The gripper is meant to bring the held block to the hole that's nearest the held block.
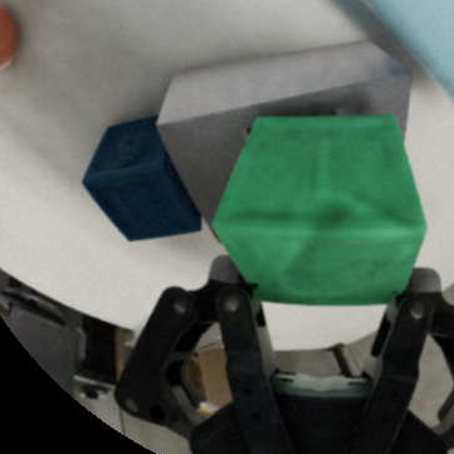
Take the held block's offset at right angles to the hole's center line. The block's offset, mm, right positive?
8.0 mm
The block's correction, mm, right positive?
-8.0 mm
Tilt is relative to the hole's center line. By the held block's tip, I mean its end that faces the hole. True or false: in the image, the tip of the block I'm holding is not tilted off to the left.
True
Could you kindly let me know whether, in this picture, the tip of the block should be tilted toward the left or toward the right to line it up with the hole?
The tip should be tilted toward the left.
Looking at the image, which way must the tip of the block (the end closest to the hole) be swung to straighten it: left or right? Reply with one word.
left
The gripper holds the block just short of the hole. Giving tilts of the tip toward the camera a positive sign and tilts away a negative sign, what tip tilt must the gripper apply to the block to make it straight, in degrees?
+7°
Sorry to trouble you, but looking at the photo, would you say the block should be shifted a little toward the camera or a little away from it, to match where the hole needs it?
away
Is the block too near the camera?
Yes
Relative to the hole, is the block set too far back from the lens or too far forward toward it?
Too far forward toward the lens, 10.3 mm.
